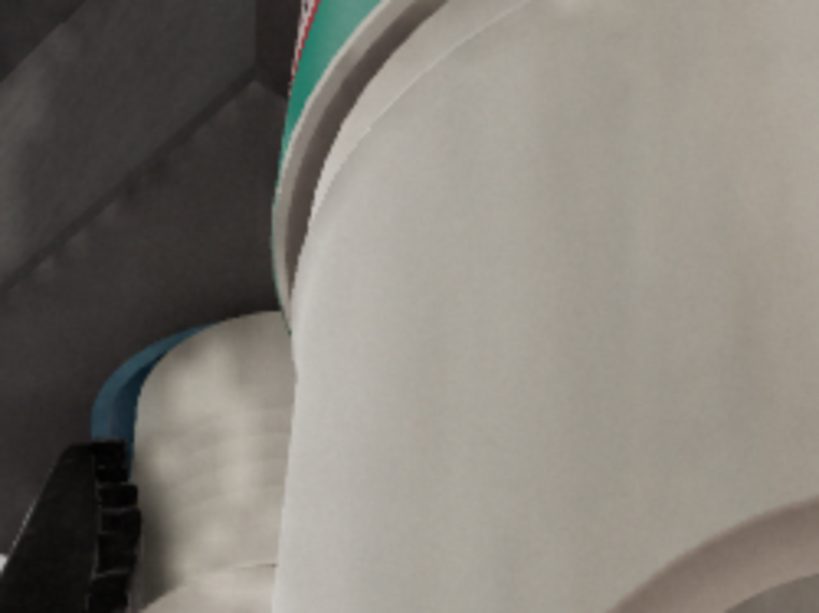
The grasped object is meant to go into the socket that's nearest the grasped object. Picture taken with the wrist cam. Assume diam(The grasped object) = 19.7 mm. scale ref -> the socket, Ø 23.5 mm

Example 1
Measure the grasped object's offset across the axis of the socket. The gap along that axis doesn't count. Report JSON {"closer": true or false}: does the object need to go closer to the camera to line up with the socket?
{"closer": false}
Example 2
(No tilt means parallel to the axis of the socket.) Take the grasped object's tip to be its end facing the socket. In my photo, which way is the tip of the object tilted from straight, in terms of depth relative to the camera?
Away from the camera
